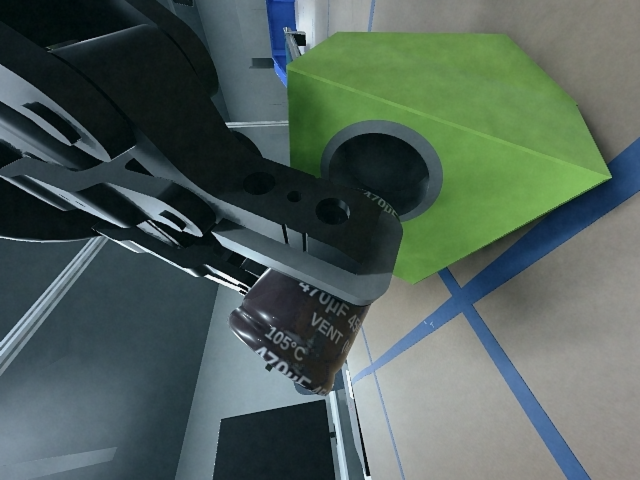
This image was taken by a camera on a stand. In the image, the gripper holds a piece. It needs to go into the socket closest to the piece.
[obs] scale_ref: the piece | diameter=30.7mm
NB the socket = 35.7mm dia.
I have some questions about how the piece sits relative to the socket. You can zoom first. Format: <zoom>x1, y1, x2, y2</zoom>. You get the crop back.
<zoom>180, 80, 550, 450</zoom>
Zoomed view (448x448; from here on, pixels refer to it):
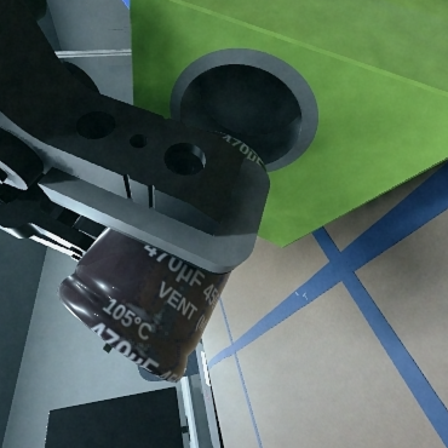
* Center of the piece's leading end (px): [219, 170]
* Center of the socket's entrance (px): [234, 125]
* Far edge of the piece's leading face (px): [207, 194]
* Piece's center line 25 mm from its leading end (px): [177, 236]
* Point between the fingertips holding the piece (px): [202, 241]
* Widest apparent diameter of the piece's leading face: 103 px
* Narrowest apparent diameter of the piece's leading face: 65 px
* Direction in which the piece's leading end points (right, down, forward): [0.53, -0.72, 0.45]
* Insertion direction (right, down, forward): [0.42, -0.77, 0.48]
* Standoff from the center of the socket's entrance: 11.9 mm
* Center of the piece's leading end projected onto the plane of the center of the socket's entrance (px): [230, 144]
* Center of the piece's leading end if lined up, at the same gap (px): [221, 152]
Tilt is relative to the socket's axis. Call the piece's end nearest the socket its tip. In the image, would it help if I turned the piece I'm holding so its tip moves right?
No
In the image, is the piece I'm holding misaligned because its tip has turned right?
Yes
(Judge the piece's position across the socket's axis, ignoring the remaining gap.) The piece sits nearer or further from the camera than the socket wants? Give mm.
Further, 7.8 mm.
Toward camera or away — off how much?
7.8 mm away from the camera.
